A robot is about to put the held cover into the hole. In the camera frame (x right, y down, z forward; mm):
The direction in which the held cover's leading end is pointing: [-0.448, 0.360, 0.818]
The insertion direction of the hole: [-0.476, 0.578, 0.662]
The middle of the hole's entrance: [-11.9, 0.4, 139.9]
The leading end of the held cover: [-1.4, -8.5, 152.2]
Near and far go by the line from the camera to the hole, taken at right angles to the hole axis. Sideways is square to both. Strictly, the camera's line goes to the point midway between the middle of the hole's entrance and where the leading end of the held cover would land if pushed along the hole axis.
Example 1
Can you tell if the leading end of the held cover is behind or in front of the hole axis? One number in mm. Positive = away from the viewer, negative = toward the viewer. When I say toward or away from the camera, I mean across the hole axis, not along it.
17.9
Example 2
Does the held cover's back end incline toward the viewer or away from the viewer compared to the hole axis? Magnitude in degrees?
toward, 14°
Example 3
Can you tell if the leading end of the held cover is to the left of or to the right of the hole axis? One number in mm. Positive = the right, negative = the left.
3.7
